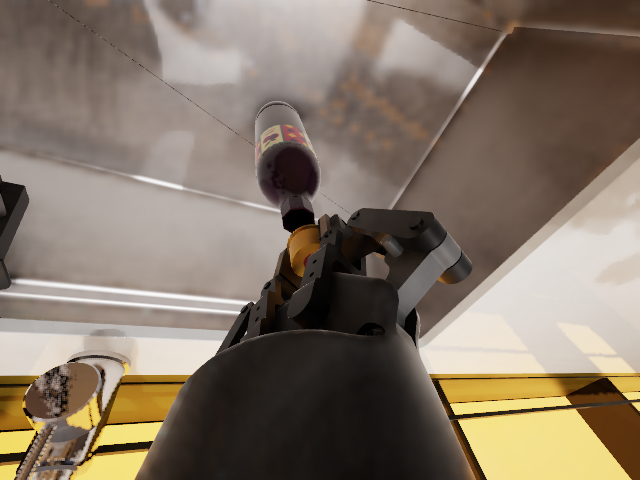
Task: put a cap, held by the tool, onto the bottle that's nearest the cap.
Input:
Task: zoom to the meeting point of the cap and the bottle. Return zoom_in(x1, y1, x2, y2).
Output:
zoom_in(250, 190, 350, 290)
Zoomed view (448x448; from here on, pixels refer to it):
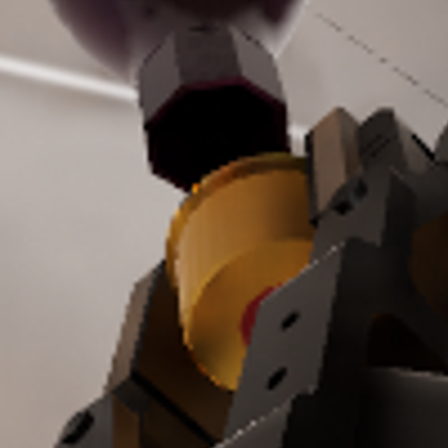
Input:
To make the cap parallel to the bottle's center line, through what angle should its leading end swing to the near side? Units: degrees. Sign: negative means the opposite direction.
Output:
+9
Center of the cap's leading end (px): [271, 247]
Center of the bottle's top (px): [218, 139]
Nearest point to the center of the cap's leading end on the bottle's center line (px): [239, 241]
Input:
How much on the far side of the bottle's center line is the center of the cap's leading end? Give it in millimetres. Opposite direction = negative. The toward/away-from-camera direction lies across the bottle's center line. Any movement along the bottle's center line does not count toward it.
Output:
+2.6
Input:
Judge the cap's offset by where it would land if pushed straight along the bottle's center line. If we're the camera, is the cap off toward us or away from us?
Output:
away from us
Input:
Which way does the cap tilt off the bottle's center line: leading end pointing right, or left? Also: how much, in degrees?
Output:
0°
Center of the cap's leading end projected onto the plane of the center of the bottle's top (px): [247, 145]
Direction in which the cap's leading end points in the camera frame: [-0.15, -0.52, 0.84]
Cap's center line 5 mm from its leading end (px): [276, 265]
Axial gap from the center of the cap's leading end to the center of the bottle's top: 26.4 mm
